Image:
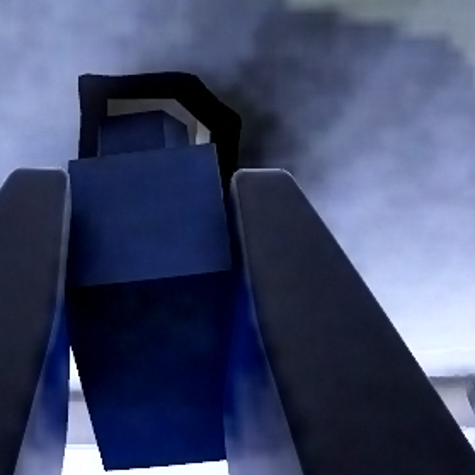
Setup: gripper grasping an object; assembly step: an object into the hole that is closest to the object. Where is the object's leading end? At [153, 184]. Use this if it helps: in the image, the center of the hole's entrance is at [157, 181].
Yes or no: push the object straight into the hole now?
Yes. It's lined up and straight, so push it straight in.
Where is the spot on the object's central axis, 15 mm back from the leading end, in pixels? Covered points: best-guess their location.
[157, 286]
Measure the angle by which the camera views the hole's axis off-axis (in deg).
34
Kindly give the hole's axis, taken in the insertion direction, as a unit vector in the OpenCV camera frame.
[0.00, -0.52, 0.86]
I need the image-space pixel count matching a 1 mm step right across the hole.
10.1
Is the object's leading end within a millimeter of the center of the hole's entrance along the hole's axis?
Yes
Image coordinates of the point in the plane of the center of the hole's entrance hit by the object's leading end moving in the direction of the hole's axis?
[152, 180]
